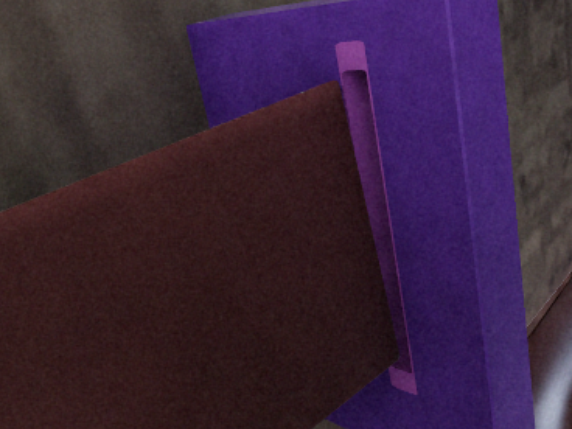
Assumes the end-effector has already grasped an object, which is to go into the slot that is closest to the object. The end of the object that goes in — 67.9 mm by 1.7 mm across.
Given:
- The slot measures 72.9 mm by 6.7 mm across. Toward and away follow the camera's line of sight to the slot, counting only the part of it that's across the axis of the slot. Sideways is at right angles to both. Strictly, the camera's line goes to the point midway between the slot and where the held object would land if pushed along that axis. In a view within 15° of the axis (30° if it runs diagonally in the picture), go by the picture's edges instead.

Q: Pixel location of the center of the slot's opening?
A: (378, 231)
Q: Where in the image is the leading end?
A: (371, 227)
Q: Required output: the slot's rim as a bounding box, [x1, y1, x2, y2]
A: [341, 69, 412, 374]
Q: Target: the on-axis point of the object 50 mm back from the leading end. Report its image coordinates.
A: (192, 334)
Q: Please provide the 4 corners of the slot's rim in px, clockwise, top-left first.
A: (341, 70), (365, 69), (412, 374), (389, 366)
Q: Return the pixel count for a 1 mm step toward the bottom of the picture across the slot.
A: 4.5
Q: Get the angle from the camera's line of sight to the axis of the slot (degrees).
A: 46 deg
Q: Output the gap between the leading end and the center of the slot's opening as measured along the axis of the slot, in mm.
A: 1.3 mm
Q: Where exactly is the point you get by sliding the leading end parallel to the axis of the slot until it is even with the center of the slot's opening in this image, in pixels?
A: (374, 225)
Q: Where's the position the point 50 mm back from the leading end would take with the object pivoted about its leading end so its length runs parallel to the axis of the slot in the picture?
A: (197, 332)
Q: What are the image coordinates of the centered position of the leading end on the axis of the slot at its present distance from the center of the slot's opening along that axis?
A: (375, 233)
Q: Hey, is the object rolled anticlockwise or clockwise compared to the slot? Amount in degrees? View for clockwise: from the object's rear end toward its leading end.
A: Anticlockwise, 2 deg
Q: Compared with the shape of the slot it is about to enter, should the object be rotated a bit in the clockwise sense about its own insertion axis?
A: Yes
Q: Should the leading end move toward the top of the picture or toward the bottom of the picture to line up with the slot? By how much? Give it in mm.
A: Down, 1.7 mm
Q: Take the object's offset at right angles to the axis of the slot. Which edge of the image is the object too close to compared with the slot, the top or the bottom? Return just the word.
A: top
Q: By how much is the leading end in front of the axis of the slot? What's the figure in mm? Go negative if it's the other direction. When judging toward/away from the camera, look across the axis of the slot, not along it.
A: 0.0
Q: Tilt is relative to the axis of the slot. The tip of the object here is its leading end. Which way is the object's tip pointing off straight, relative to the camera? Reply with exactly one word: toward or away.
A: toward
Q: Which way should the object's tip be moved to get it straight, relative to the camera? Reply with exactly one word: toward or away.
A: away
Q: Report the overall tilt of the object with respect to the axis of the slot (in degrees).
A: 2 deg
